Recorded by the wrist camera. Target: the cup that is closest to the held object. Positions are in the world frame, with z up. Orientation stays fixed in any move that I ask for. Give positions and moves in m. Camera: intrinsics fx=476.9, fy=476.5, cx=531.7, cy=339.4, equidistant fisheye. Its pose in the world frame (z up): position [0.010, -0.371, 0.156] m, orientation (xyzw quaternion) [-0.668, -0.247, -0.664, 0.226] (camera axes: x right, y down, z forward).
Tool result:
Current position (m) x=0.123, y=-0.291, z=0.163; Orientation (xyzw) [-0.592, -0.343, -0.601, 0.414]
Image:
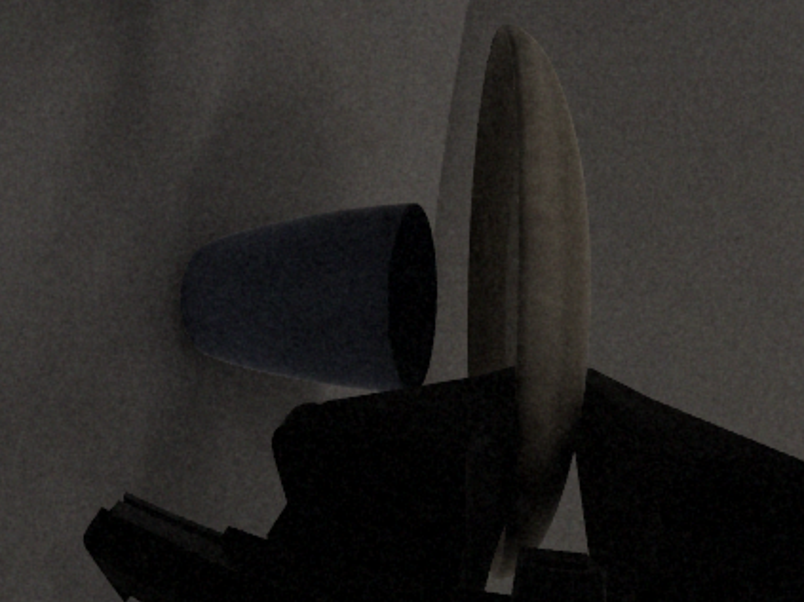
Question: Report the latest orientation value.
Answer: [-0.592, -0.343, -0.601, 0.414]
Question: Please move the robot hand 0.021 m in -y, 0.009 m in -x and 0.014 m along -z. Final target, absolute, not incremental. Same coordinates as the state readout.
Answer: x=0.114, y=-0.312, z=0.149
